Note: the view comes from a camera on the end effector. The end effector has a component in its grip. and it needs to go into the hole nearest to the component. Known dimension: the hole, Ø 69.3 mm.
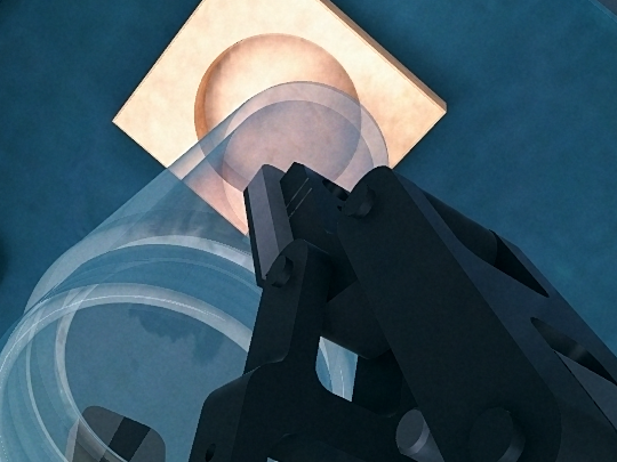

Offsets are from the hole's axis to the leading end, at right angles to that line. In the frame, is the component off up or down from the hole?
down
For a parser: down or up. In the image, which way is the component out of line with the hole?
down
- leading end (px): (303, 165)
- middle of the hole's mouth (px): (275, 120)
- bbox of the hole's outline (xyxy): [194, 33, 361, 201]
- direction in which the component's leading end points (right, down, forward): [0.20, -0.32, 0.93]
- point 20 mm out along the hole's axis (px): (265, 130)
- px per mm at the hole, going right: 2.4
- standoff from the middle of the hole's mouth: 15 mm
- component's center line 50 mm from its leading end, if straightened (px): (279, 203)
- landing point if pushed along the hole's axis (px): (309, 155)
